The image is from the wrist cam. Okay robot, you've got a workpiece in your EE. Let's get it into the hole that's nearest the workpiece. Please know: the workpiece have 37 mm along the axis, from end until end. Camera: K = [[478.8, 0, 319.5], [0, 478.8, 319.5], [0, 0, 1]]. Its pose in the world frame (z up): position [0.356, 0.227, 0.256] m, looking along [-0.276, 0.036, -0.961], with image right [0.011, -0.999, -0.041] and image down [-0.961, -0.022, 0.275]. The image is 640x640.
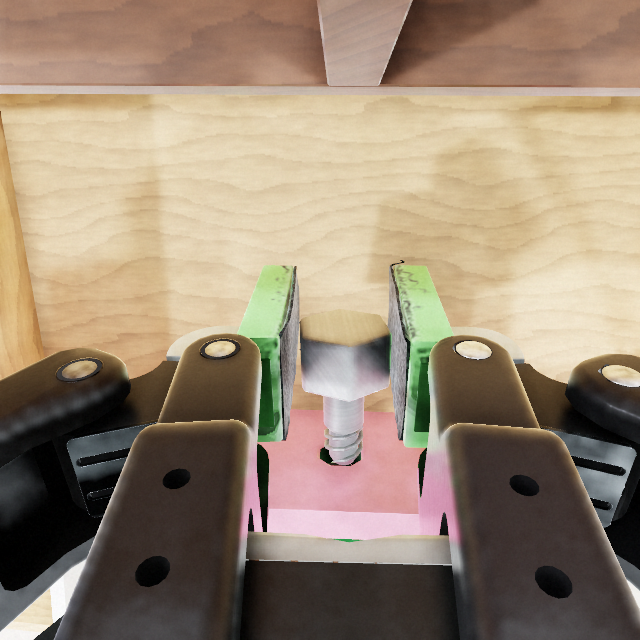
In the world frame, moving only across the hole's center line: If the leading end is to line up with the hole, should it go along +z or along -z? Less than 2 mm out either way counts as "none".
-z
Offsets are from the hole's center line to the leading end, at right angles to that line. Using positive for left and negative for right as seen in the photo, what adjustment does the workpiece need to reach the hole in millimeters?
+1 mm
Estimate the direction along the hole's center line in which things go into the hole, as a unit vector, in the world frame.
[-1.00, 0.00, -0.03]
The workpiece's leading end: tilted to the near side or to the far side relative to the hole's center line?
far side
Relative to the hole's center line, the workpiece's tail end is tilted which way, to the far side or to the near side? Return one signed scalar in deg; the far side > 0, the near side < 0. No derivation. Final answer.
-3
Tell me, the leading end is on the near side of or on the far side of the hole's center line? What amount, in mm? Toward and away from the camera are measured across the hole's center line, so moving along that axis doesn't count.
10 mm to the near side
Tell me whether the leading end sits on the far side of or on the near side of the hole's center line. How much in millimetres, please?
10 mm to the near side
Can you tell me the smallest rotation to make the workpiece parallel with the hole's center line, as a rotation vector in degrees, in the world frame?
[0, 3, -1]
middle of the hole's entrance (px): (340, 451)
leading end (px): (343, 459)
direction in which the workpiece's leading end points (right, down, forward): [0.01, 0.93, 0.36]
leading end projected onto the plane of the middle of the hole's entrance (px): (343, 473)
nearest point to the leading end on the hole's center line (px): (340, 438)
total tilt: 4°
